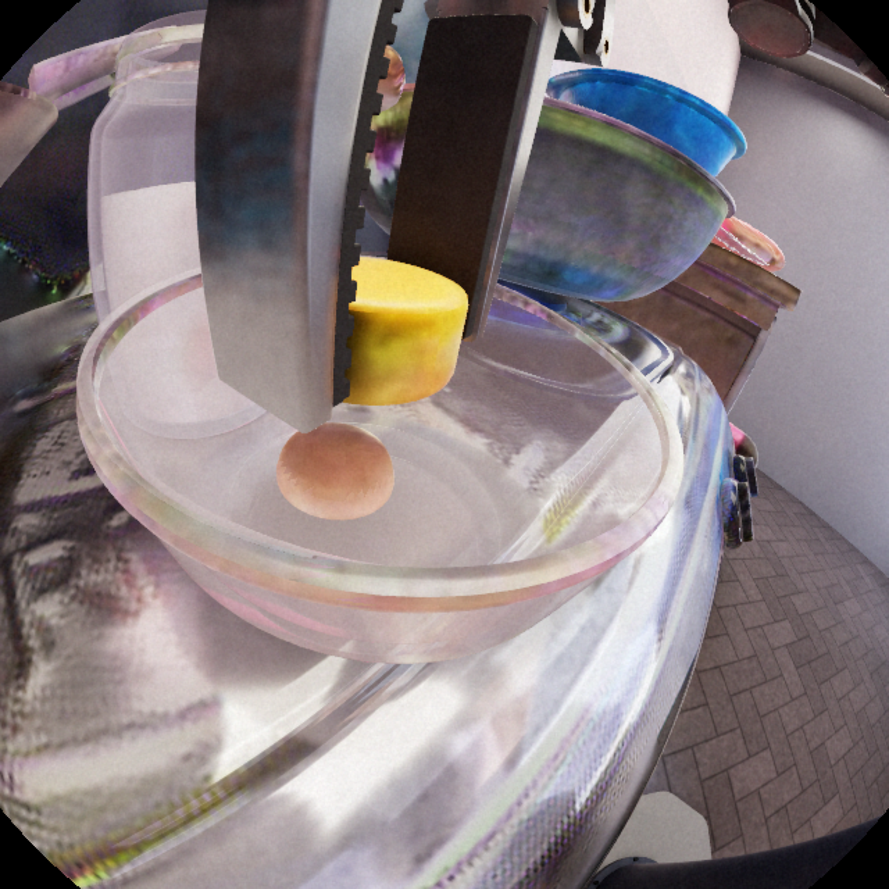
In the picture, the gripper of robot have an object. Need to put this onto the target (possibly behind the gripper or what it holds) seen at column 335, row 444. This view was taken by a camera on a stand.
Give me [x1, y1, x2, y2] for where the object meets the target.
[220, 230, 490, 500]
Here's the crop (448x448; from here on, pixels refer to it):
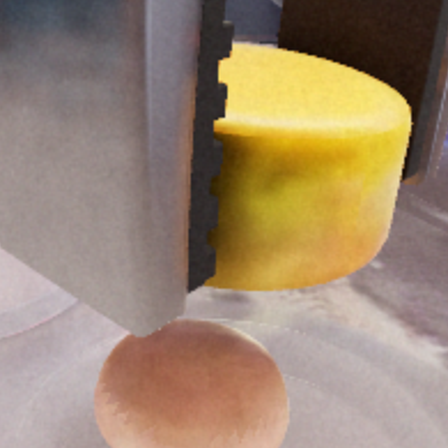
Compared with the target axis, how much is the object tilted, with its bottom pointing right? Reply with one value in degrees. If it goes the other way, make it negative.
0
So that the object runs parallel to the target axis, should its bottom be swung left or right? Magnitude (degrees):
0°
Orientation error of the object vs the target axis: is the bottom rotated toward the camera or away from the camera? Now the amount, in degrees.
0°
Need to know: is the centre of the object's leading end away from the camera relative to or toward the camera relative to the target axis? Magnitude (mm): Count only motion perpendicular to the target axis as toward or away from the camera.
away, 1 mm
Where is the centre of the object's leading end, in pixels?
(237, 209)
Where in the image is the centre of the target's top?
(192, 356)
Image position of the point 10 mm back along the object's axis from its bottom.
(250, 118)
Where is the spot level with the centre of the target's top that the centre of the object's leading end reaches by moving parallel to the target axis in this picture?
(222, 355)
